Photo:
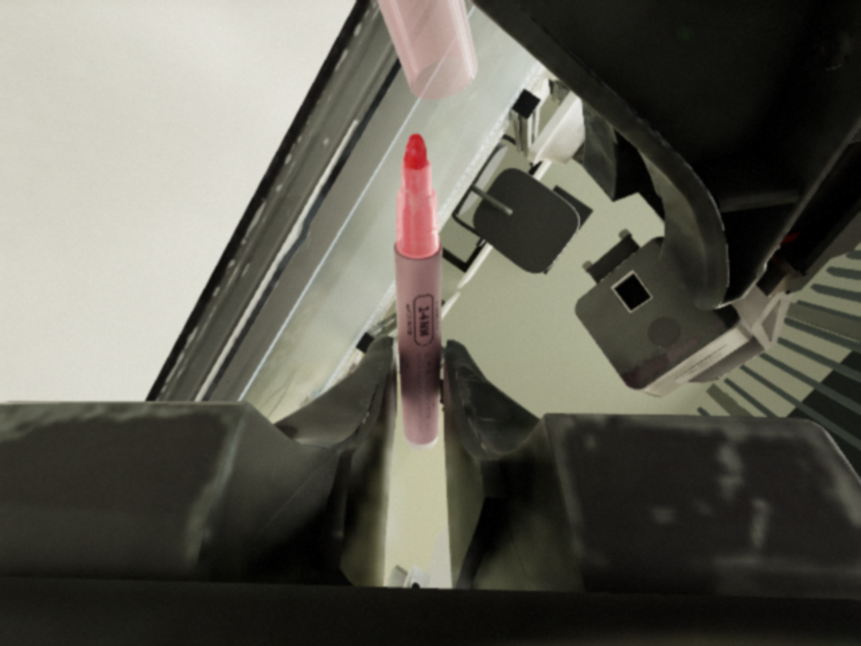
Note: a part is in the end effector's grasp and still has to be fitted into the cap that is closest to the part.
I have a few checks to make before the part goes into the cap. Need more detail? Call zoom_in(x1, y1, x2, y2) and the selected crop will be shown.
zoom_in(250, 0, 560, 310)
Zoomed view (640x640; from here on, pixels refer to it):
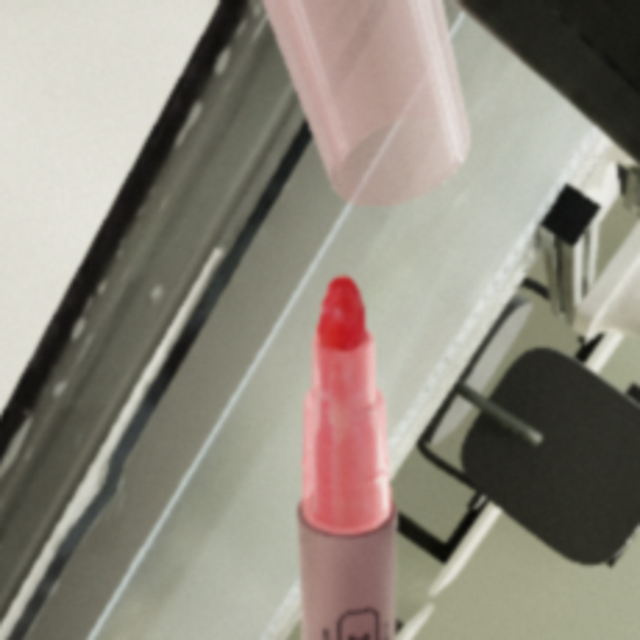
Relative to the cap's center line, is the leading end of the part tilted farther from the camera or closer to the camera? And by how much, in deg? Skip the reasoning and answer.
14° farther
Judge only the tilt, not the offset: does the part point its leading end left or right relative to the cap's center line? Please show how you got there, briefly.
Leading end at (343, 277)
30 mm back along its center line: (348, 536)
If it were straight, that would be at (420, 478)
The difference has a component of 83.4 px left
At about 8.58 px/mm, that's 83.4 / 8.58 = 9.7 mm
Its tail end leans asin(9.7 / 30) = 19° that way, so its leading end points right
Answer: Right
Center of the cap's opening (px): (399, 158)
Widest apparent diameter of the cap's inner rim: 126 px
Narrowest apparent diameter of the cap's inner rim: 73 px
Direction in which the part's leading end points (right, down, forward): [0.00, -0.73, -0.69]
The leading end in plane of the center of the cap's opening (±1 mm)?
No
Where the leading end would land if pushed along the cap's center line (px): (314, 199)
